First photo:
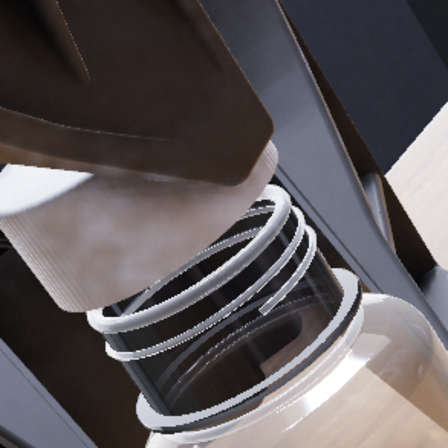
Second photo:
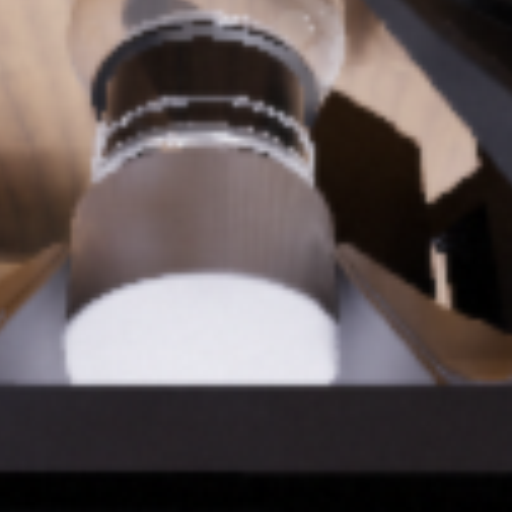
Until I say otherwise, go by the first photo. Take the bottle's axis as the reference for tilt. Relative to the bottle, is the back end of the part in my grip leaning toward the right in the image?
No
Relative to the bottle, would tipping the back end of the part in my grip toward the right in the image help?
Yes
